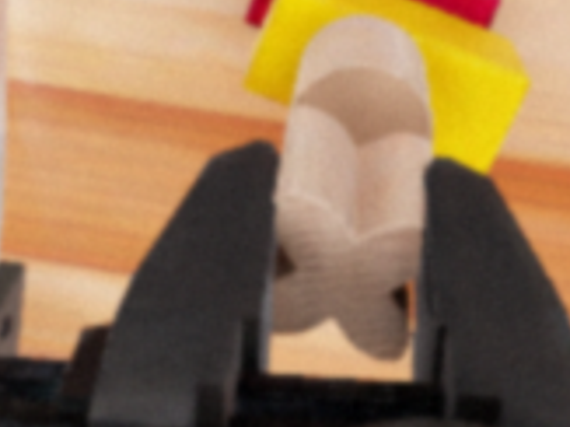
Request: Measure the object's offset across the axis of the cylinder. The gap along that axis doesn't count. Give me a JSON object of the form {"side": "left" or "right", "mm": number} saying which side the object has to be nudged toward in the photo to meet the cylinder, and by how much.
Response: {"side": "right", "mm": 2.1}
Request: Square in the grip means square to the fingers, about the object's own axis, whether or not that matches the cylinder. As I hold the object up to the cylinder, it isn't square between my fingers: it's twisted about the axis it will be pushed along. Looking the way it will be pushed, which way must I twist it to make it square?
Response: Counterclockwise
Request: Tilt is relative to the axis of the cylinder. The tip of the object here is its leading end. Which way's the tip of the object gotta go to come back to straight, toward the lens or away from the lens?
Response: Away
